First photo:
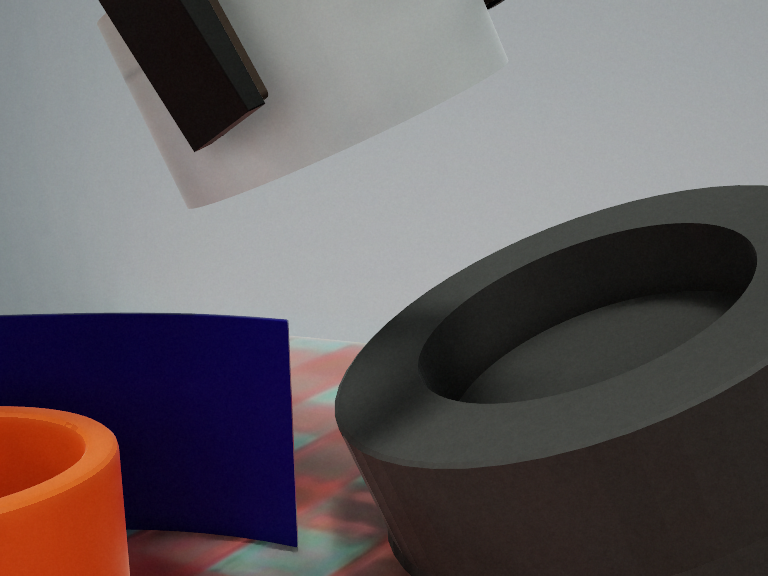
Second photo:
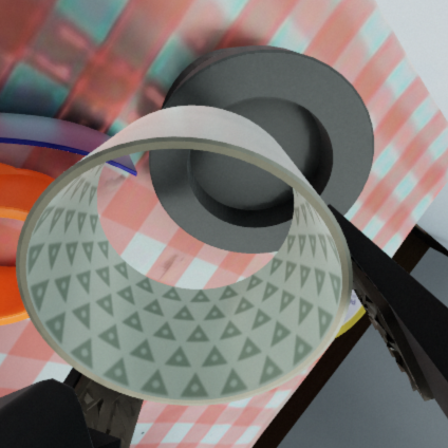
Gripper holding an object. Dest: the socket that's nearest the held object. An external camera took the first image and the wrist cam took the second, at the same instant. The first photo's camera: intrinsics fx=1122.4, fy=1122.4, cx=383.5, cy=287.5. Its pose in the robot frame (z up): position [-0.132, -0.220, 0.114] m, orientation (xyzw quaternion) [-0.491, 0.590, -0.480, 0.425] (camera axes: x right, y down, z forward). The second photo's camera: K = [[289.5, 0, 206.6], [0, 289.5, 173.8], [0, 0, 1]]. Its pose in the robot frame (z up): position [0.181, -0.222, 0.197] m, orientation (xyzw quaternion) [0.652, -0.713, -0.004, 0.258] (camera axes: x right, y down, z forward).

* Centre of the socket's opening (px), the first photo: x=579, y=305
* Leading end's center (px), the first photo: x=346, y=132
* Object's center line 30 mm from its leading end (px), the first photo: x=290, y=10
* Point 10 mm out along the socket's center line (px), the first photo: x=565, y=269
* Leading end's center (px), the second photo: x=194, y=211
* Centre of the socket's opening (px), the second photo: x=259, y=169
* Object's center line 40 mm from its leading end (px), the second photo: x=184, y=286
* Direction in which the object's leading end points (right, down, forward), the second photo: [0.03, -0.36, 0.93]
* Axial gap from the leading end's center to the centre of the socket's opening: 59.4 mm
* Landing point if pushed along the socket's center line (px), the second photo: x=201, y=152
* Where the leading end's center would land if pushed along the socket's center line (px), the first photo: x=443, y=351

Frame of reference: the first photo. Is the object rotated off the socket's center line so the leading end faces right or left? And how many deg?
Right, 1°

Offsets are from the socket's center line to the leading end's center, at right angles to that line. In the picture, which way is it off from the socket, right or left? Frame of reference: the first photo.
left

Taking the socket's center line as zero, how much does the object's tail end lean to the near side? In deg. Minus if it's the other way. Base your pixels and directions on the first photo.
-6

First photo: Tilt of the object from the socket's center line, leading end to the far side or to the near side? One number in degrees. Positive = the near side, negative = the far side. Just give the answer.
6

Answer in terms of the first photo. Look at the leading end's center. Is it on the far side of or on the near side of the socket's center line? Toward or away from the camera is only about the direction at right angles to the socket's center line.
Far side

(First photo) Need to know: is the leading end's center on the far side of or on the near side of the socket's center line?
Far side
